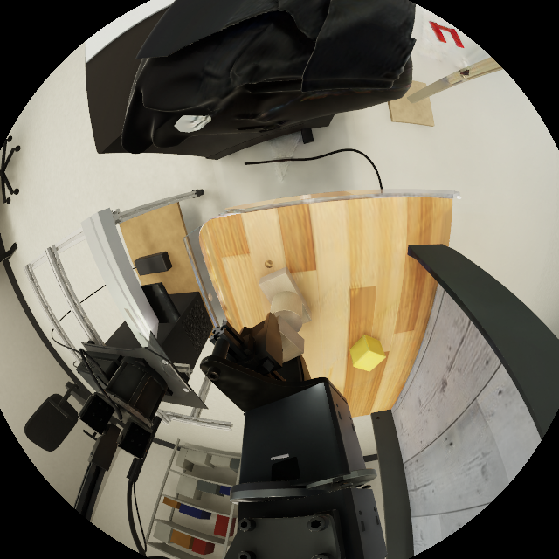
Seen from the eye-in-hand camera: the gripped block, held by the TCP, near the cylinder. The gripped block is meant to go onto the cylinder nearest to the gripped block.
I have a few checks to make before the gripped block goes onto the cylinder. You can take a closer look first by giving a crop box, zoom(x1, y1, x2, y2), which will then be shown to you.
zoom(220, 260, 320, 360)
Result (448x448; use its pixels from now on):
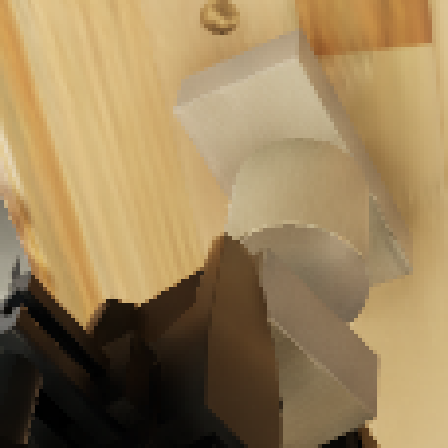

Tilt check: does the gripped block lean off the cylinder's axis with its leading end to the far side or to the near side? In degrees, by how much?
0°

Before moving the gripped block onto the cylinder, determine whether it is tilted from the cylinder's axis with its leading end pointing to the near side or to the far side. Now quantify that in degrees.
0°

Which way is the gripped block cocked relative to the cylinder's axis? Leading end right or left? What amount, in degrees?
Right, 2°

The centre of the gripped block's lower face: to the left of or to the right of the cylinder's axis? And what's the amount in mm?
Left, 5.4 mm

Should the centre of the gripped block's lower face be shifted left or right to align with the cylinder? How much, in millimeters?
Right, 5.4 mm
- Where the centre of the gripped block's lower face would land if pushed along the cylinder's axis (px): (266, 263)
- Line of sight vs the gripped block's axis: 44°

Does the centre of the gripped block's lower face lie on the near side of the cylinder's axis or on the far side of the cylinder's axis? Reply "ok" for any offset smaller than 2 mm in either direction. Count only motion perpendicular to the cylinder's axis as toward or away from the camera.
Near side

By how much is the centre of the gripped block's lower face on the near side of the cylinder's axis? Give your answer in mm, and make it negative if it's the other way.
4.7
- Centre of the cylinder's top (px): (292, 285)
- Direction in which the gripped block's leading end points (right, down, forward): [0.11, -0.47, 0.88]
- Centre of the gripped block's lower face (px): (255, 342)
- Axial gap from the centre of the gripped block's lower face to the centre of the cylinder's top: 21.6 mm
